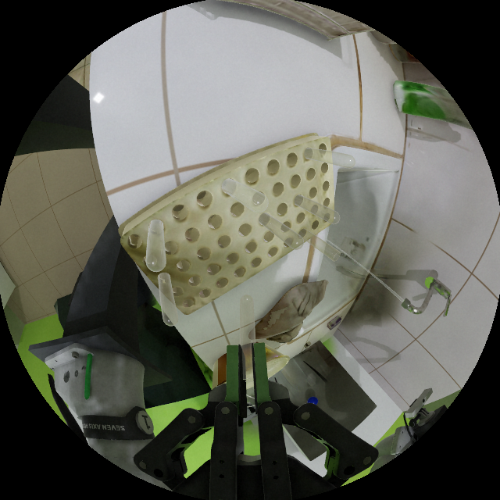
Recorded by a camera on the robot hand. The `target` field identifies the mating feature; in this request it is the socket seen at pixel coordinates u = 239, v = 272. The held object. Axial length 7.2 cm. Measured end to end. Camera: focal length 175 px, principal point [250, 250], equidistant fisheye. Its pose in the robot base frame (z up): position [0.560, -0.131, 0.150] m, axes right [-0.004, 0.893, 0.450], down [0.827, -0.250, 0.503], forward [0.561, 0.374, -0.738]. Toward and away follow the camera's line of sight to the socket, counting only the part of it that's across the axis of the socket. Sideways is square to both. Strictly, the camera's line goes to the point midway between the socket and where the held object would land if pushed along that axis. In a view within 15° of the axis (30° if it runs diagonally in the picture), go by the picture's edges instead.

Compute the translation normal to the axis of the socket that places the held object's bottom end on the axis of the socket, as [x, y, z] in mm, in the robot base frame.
[5.0, 8.8, 0.0]
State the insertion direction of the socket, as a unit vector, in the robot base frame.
[0.00, 0.00, -1.00]
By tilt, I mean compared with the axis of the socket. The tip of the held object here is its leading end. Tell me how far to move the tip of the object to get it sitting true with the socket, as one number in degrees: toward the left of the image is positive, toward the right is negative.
24°
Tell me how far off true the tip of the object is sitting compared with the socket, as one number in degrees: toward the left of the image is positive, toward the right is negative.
-24°
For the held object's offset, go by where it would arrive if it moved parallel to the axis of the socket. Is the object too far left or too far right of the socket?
left
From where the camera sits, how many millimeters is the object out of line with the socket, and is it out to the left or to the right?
6 mm, to the left
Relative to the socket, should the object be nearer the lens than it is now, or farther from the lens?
Farther
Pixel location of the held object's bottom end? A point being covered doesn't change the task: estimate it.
[246, 295]
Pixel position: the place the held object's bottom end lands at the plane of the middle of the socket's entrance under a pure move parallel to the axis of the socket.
[231, 271]
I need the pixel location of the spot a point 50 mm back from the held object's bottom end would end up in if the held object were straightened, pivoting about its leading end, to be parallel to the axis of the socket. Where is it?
[278, 342]
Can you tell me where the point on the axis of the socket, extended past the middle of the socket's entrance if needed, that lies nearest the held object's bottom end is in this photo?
[255, 296]
